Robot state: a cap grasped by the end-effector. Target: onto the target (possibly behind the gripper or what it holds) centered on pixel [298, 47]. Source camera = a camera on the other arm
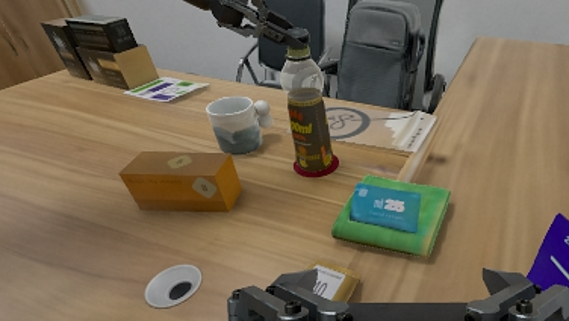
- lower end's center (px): (297, 40)
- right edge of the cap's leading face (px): (310, 39)
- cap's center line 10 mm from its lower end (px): (296, 34)
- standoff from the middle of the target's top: 10.1 mm
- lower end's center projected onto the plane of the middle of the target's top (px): (298, 47)
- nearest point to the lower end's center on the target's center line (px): (297, 40)
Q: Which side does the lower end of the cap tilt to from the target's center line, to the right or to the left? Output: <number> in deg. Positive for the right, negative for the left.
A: 0.3
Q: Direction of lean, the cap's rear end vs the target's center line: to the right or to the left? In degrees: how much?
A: 0.3° left
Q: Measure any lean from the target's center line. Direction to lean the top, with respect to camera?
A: Away from the camera.
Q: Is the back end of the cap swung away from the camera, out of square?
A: No
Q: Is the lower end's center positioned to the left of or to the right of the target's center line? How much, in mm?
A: Unclear from this view: somewhere between 3.0 mm left and 8.0 mm right. I'd look again from closer, or from another side.
